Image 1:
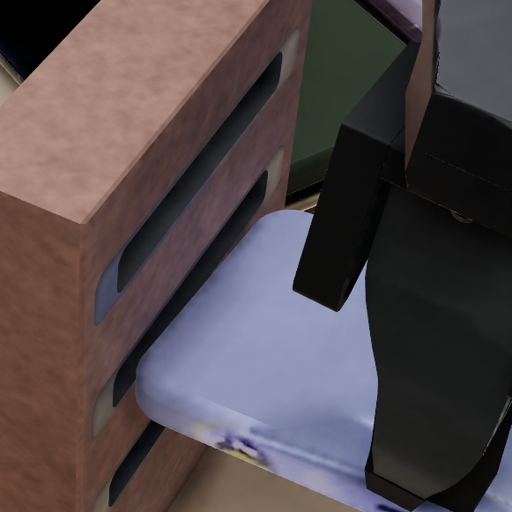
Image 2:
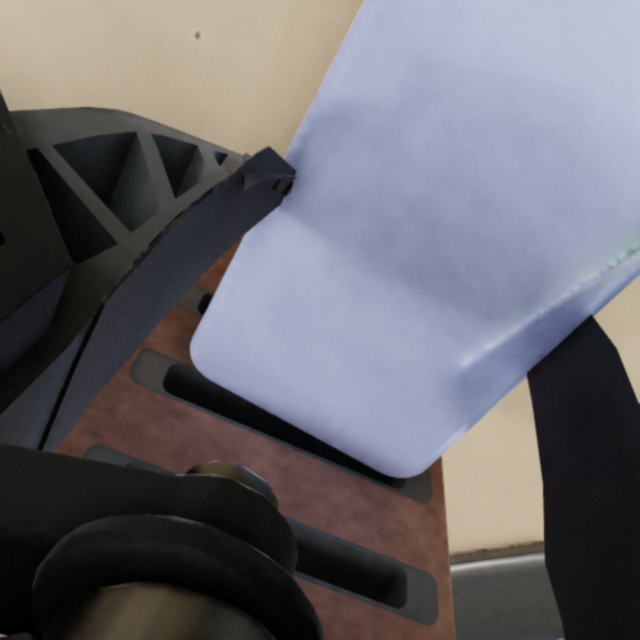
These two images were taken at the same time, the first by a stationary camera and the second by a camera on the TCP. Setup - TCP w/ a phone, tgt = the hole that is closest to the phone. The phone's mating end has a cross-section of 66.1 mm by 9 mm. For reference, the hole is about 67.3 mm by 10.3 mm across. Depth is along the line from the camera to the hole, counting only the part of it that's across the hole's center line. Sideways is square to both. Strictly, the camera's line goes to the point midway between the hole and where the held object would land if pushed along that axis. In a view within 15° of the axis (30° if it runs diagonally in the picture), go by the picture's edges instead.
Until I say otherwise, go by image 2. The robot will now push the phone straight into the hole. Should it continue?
No. Tilt the phone's tail end 3° further from the camera, pivoting on its leading end. Turn it 6° anticlockwise, as seen from its tail end. Move the phone 0.25 cm nearer to the camera. Then push it straight in.
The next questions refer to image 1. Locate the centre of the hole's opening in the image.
[195, 281]
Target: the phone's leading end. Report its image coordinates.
[200, 296]
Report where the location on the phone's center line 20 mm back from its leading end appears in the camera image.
[291, 331]
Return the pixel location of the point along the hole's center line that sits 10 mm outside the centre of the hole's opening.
[240, 300]
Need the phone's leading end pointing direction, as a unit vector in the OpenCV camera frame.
[-0.85, -0.32, 0.41]
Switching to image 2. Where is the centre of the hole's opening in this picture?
[290, 428]
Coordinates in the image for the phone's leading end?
[298, 418]
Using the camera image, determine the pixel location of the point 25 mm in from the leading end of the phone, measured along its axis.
[345, 357]
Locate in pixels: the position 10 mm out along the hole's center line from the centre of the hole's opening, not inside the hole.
[307, 403]
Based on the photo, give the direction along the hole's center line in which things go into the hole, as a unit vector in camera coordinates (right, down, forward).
[-0.44, 0.70, 0.56]
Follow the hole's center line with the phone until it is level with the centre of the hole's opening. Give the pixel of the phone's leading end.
[295, 423]
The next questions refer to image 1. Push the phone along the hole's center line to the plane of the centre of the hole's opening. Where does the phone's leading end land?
[191, 292]
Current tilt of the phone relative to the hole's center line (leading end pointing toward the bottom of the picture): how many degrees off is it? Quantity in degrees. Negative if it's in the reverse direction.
+1
